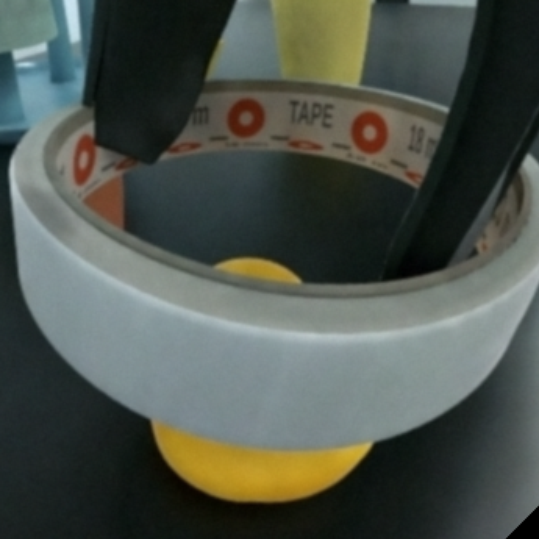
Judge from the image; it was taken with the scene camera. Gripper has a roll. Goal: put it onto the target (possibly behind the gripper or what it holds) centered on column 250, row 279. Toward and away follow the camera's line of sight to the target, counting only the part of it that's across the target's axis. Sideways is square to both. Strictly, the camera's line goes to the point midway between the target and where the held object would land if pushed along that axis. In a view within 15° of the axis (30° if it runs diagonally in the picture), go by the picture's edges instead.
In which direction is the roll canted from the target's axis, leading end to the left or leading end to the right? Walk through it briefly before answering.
Leading end at (278, 231)
10 mm back along its center line: (287, 180)
If it were straight, that would be at (283, 181)
The difference has a component of 3.2 px to the right
At about 5.79 px/mm, that's 3.2 / 5.79 = 0.6 mm
Its tail end leans asin(0.6 / 10) = 3° that way, so its leading end points to the left
=> left
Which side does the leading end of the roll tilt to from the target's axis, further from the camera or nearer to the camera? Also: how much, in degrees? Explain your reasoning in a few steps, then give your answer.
If it were straight, the roll would be seen about 55° from end-on
It's seen about 59° from end-on
Its tail end leans 59 - 55 = 4° further from the camera, so its leading end points nearer to the camera
=> nearer, 4°
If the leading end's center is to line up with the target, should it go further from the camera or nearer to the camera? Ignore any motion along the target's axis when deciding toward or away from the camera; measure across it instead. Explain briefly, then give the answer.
Leading end at (278, 231), target at (250, 279)
Gap along the axis ≈ 6.7 mm
Pushed straight on, it lands at (274, 260)
Its miss has a component of 20.3 px further from the camera
Scale that way ≈ 3.5 px/mm
Offset = 20.3 / 3.5 = 5.8 mm
=> nearer
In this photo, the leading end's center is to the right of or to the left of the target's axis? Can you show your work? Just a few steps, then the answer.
Leading end at (278, 231), target at (250, 279)
Gap along the axis ≈ 6.7 mm
Pushed straight on, it lands at (274, 260)
Its miss has a component of 21.6 px to the right
Scale that way ≈ 5.45 px/mm
Offset = 21.6 / 5.45 = 4.0 mm
=> right
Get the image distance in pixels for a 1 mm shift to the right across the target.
5.6
